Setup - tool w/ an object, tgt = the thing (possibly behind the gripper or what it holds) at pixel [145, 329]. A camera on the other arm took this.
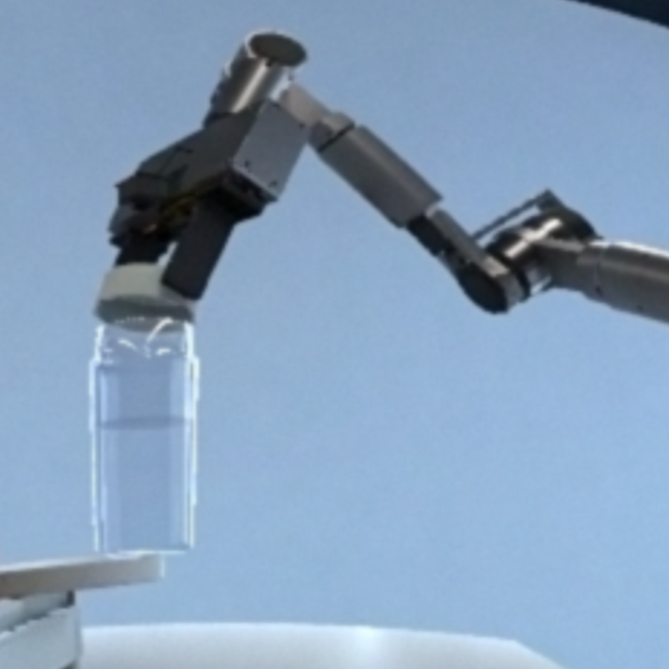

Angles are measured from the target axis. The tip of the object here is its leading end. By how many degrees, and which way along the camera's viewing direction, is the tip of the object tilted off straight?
9.4° toward the camera
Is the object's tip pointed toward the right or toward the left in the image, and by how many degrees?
Toward the left, 10.2°
